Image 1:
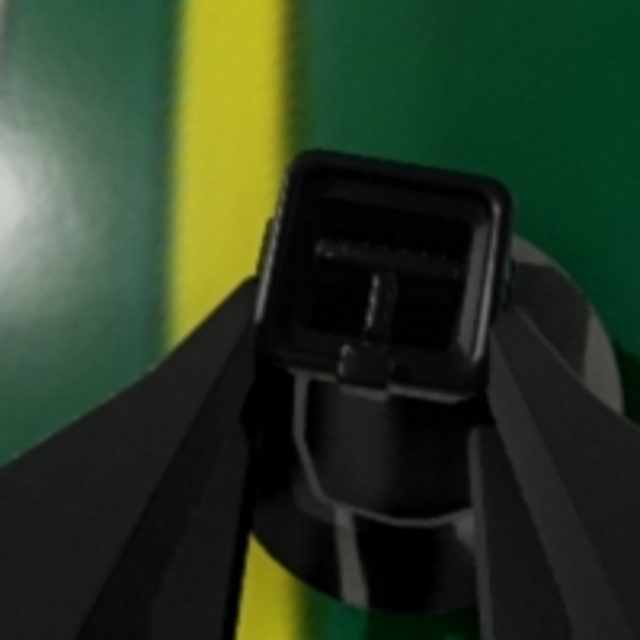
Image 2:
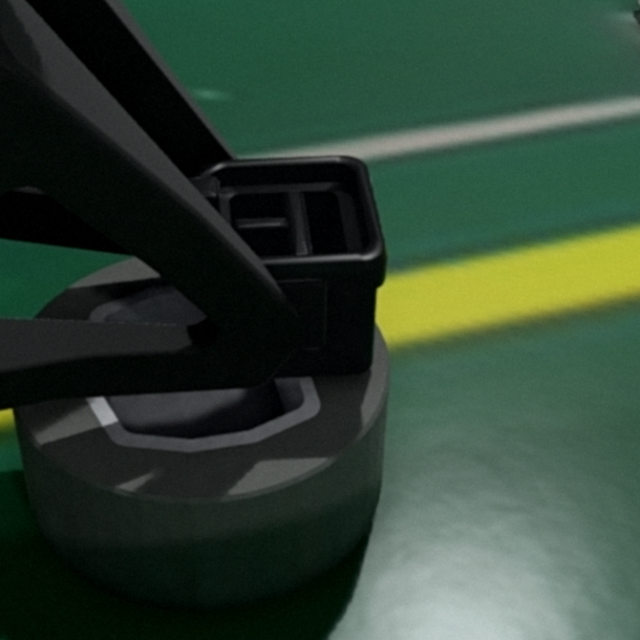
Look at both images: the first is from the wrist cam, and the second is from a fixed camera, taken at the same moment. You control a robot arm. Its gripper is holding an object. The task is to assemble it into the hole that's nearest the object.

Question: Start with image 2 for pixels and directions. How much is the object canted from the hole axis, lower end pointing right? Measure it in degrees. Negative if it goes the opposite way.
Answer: 0
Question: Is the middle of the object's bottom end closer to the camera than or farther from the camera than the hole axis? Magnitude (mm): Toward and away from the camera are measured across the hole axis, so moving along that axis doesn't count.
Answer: Farther, 7.4 mm
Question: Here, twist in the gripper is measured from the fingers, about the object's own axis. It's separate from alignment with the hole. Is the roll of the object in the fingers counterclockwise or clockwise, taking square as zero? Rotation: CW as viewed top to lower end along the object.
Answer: Clockwise
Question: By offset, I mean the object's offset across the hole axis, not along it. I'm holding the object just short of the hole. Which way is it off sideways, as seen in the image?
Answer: Right.
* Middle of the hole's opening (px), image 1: (417, 408)
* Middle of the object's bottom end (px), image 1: (387, 304)
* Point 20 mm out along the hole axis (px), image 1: (423, 396)
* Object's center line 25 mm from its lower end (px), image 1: (384, 263)
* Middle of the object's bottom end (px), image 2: (287, 325)
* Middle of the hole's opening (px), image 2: (200, 359)
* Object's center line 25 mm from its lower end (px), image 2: (287, 200)
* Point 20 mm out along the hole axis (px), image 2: (195, 260)
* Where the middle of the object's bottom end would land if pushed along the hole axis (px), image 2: (287, 327)
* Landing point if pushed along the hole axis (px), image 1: (387, 304)
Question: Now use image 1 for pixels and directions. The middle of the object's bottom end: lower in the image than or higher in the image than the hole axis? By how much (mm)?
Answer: Higher, 15.5 mm
